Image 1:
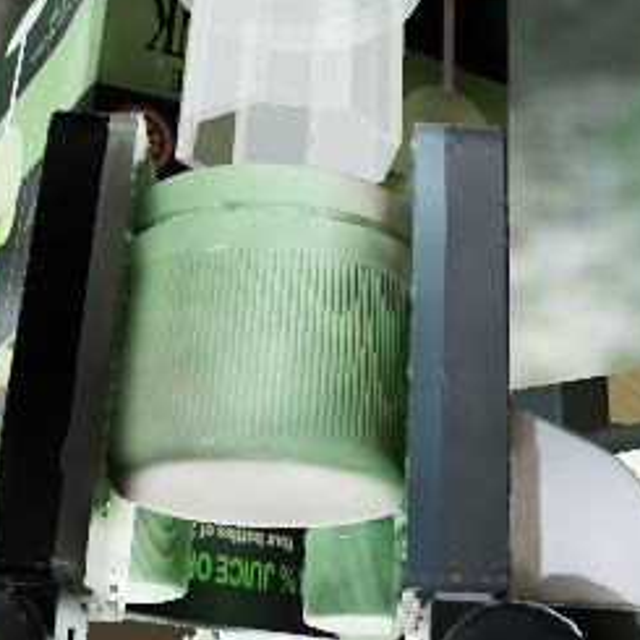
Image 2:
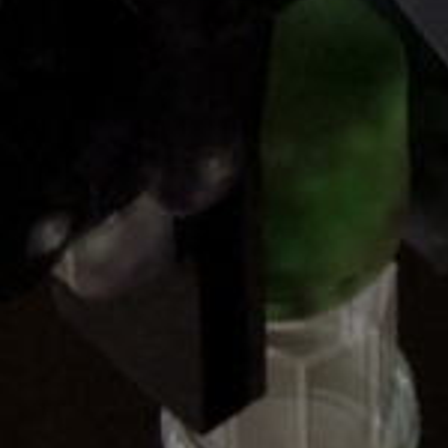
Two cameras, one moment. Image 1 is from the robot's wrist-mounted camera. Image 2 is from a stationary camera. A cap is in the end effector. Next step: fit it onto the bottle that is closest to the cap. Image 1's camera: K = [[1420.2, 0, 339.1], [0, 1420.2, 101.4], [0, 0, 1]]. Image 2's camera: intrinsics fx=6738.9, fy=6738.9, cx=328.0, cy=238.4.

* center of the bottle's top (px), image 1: (286, 150)
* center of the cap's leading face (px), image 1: (276, 226)
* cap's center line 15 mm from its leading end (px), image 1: (265, 397)
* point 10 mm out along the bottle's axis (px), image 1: (280, 253)
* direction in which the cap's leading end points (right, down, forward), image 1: [0.04, -0.88, 0.48]
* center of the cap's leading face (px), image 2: (269, 216)
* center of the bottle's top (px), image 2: (286, 281)
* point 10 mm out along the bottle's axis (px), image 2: (285, 215)
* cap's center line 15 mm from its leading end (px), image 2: (268, 115)
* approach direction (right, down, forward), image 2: [0.01, 0.62, 0.78]
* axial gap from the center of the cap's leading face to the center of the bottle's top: 0.0083 m
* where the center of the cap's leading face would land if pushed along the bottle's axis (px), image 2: (270, 272)
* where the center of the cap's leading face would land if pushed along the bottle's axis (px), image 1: (282, 140)
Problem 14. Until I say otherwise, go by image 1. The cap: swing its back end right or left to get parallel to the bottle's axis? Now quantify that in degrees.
0°
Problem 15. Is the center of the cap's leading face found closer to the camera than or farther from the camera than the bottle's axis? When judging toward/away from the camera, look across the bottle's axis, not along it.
closer
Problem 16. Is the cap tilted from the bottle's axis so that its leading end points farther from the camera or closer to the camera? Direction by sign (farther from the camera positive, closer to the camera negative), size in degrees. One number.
-1
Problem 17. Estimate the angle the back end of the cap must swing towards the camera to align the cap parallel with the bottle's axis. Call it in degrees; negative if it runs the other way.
1
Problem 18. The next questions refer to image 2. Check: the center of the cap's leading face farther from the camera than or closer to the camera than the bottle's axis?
farther
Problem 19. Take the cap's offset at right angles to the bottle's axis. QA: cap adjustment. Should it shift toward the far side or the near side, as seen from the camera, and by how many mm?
Near side, 1.2 mm
